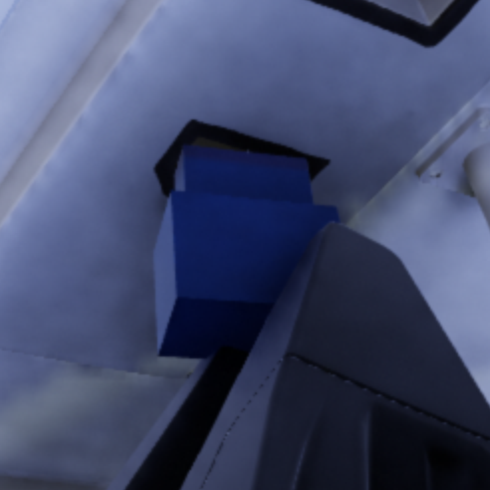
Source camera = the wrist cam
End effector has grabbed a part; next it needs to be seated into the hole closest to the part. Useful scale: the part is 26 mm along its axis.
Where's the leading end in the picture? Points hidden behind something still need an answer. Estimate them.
(238, 172)
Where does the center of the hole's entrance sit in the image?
(235, 174)
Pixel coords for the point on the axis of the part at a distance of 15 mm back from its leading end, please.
(248, 260)
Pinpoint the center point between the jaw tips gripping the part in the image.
(317, 268)
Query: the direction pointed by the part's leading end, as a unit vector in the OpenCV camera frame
[-0.08, -0.63, 0.78]
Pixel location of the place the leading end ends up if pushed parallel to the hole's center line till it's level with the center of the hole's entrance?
(232, 146)
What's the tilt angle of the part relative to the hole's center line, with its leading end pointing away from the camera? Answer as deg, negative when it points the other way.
4
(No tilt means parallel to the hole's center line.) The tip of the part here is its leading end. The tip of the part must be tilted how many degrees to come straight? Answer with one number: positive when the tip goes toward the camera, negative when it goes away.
+4°
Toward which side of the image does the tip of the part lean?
Right
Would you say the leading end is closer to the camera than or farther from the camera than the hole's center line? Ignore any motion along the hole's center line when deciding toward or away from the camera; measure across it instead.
closer
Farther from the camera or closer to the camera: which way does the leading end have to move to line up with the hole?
farther
